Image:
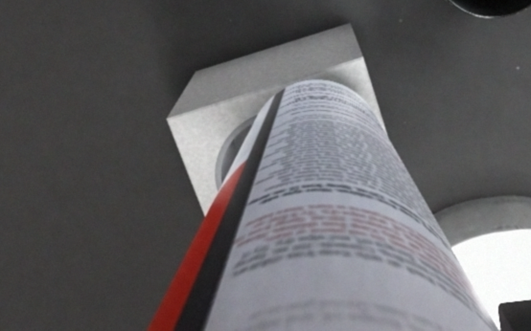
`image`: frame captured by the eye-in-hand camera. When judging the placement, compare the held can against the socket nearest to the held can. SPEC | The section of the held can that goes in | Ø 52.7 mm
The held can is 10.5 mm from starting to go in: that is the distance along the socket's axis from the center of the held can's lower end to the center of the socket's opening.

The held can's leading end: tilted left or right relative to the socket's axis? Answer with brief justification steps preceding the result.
Leading end at [316, 146]
50 mm back along its center line: [317, 211]
If it were straight, that would be at [322, 262]
The difference has a component of 5.5 px left
At about 3.69 px/mm, that's 5.5 / 3.69 = 1.5 mm
Its tail end leans asin(1.5 / 50) = 2° that way, so its leading end points right
=> Right
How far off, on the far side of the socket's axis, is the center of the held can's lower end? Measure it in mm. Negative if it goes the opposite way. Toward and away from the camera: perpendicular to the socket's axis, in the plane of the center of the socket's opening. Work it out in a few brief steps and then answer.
Leading end at [316, 146], socket at [284, 173]
Gap along the axis ≈ 10.5 mm
Pushed straight in, it lands at [315, 130]
Its miss has a component of 42.4 px toward the camera
Scale that way ≈ 2.18 px/mm
Offset = 42.4 / 2.18 = 19.4 mm
=> -19.4
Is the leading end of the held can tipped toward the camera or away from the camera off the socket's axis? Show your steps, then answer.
If it were straight, the held can would be seen about 34° from end-on
It's seen about 18° from end-on
Its tail end leans 34 - 18 = 16° toward the camera, so its leading end points away from the camera
=> Away
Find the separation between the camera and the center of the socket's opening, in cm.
19.4 cm
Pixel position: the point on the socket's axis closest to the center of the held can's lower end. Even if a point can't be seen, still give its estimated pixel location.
[283, 191]
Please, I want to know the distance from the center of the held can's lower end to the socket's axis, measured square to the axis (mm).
23.4 mm
